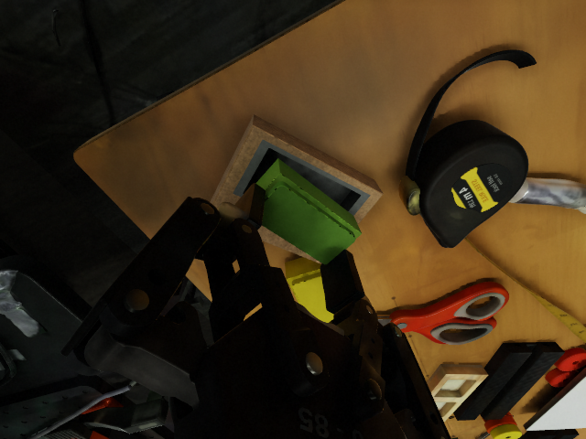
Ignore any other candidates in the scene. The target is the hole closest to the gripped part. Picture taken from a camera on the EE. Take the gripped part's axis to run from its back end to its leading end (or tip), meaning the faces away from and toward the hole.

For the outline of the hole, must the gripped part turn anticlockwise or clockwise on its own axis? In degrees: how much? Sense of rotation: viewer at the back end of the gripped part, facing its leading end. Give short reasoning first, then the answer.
Across its leading end, its midline runs from [285, 223] to [318, 188]
Matched to the hole, that would run from [288, 225] to [314, 186]
So it's rolled about 11° clockwise
Answer: Anticlockwise, 11°
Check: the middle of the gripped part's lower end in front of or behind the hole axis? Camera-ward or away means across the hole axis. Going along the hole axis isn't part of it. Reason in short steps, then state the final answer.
Leading end at [301, 206], hole at [303, 194]
Gap along the axis ≈ 2.8 mm
Pushed straight in, it lands at [300, 204]
Its miss has a component of 9.2 px away from the viewer
Scale that way ≈ 1.37 px/mm
Offset = 9.2 / 1.37 = 6.7 mm
Answer: Behind
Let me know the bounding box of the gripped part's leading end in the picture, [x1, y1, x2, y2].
[244, 157, 354, 246]
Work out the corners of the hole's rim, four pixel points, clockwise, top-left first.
[268, 147], [361, 195], [331, 233], [242, 193]
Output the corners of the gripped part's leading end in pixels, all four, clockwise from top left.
[277, 157], [354, 216], [320, 246], [244, 196]
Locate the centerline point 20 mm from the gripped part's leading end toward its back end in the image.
[304, 224]
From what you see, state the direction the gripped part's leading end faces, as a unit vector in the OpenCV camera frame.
[-0.08, -0.55, 0.83]
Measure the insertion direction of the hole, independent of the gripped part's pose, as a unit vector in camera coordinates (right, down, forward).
[-0.07, -0.56, 0.82]
